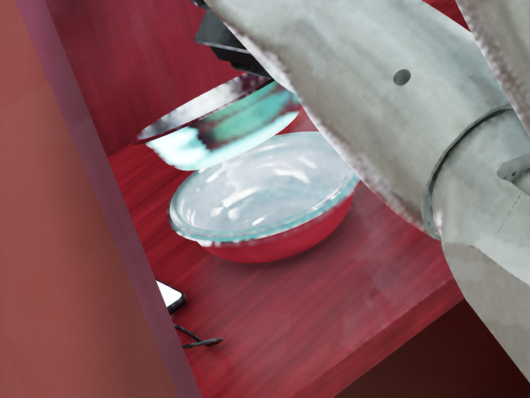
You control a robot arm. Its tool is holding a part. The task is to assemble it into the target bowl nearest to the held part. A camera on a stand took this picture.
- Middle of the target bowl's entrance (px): (262,180)
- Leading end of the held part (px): (243,143)
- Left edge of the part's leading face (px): (191,169)
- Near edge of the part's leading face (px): (243,153)
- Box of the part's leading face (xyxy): [191, 116, 295, 171]
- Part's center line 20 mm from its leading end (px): (233,123)
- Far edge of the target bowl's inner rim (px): (250,144)
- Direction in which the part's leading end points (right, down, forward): [0.44, 0.87, 0.19]
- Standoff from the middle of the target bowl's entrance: 38 mm
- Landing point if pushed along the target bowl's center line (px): (255,180)
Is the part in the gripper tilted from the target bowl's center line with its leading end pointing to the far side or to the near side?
Near side
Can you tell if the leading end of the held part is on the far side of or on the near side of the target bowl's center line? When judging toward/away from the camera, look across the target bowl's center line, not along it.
Far side
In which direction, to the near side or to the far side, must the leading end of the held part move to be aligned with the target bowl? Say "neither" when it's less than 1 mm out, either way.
Near side
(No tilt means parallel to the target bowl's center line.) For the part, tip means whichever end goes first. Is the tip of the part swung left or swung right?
It's swung right.
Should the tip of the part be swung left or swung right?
It should be swung left.
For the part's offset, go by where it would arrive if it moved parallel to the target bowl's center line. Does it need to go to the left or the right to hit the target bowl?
right
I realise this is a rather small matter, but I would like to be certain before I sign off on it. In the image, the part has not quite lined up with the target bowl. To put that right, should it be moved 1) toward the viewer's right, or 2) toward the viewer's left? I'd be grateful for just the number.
1
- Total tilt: 18°
